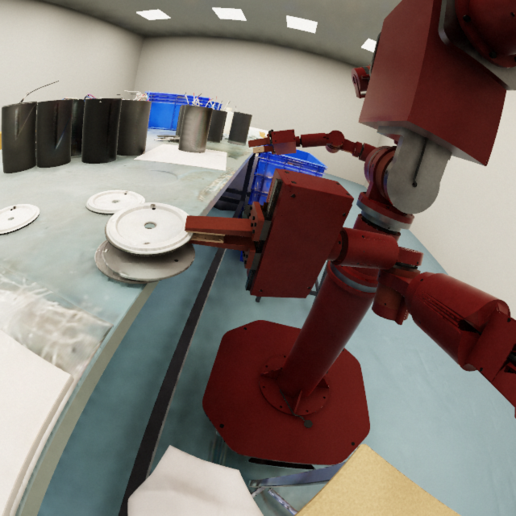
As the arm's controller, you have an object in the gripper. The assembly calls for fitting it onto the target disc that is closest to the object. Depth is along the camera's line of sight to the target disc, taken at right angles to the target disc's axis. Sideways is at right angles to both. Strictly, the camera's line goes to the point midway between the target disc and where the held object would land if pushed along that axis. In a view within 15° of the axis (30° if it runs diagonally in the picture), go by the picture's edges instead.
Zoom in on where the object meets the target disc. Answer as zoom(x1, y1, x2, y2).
zoom(50, 190, 230, 370)
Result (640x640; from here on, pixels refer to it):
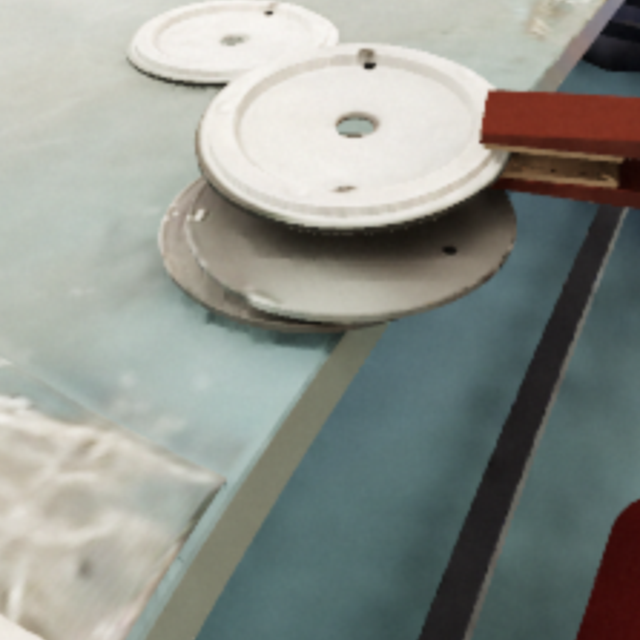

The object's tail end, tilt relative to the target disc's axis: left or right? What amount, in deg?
left, 2°

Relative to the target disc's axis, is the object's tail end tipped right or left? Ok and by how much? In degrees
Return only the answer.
left, 2°

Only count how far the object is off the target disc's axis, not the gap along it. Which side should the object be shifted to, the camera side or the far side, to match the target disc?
The camera side, 18.9 mm.

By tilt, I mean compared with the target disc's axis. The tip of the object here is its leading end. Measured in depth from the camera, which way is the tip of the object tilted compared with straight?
Away from the camera

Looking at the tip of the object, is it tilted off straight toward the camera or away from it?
Away
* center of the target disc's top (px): (351, 208)
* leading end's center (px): (355, 130)
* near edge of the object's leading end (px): (355, 235)
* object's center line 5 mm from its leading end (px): (354, 115)
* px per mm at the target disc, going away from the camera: 1.9
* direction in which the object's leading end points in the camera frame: [-0.23, 0.76, 0.60]
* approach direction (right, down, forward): [-0.22, 0.84, 0.50]
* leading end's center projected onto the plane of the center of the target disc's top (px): (354, 175)
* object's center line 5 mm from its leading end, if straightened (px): (355, 114)
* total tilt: 7°
